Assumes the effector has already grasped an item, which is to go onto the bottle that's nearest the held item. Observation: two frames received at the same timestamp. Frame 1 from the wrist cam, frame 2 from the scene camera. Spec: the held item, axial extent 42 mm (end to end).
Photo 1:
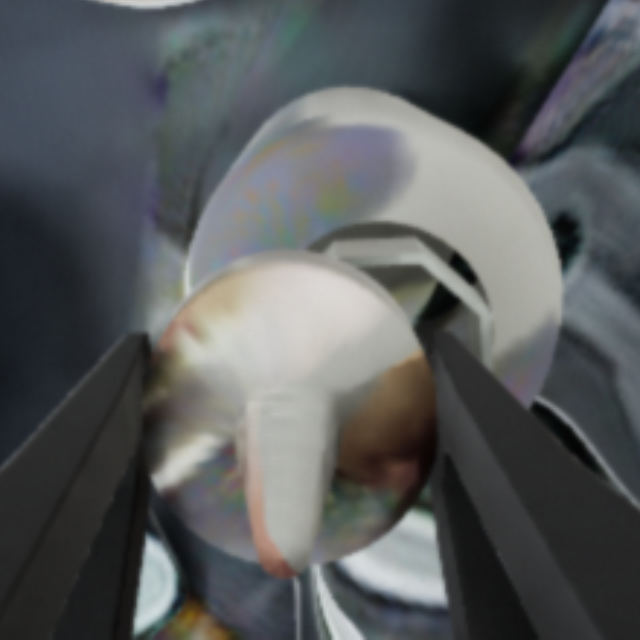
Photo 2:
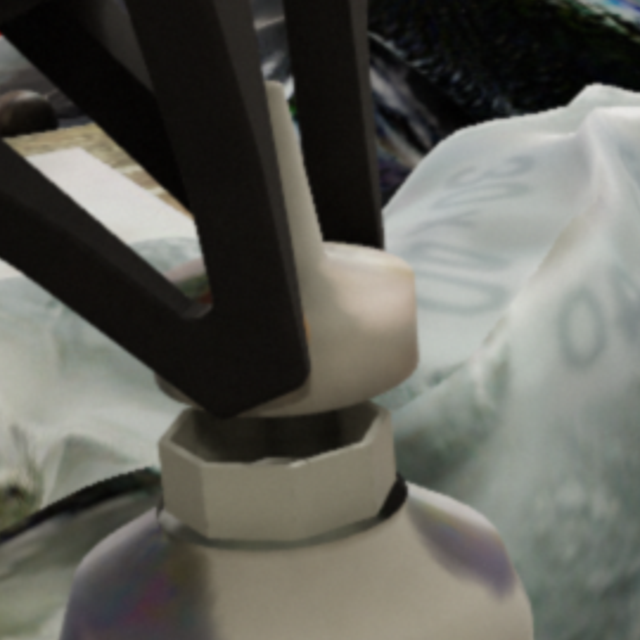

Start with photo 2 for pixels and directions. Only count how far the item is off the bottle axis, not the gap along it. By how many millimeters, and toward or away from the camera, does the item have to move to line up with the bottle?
14 mm toward the camera.
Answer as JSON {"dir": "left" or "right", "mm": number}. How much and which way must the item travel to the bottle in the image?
{"dir": "left", "mm": 3}
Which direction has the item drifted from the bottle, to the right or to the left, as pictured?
It has drifted to the right.
